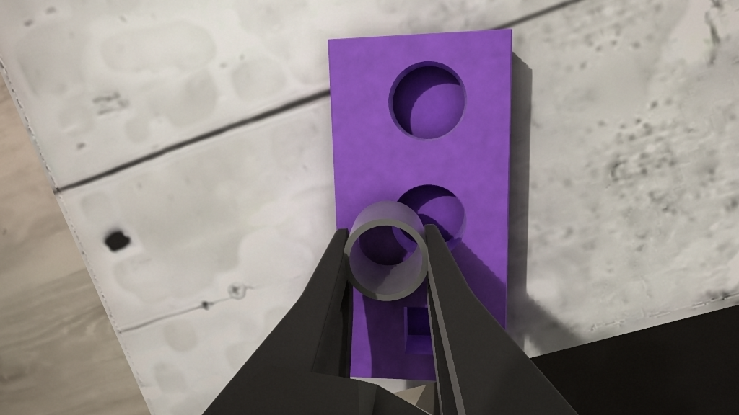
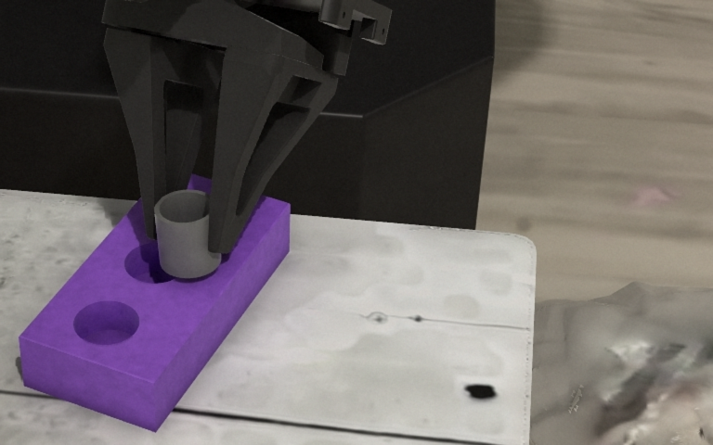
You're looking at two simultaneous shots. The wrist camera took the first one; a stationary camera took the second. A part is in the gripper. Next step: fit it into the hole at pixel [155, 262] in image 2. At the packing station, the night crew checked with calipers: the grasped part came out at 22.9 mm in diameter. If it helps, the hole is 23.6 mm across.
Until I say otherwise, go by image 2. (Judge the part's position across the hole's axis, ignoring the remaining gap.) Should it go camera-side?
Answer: No.
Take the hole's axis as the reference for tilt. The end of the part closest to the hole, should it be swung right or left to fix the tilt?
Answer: It should be swung left.
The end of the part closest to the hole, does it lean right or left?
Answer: It leans right.
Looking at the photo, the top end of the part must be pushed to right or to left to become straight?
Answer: right
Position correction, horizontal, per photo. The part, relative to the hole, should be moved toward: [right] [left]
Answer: Left
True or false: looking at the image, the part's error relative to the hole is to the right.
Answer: True
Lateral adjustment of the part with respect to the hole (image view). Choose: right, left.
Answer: Left
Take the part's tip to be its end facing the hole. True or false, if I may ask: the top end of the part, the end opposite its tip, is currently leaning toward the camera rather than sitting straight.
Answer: False
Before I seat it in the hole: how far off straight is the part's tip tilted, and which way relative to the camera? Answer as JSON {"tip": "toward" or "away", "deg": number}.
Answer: {"tip": "toward", "deg": 4}
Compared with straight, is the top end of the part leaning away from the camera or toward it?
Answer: Away
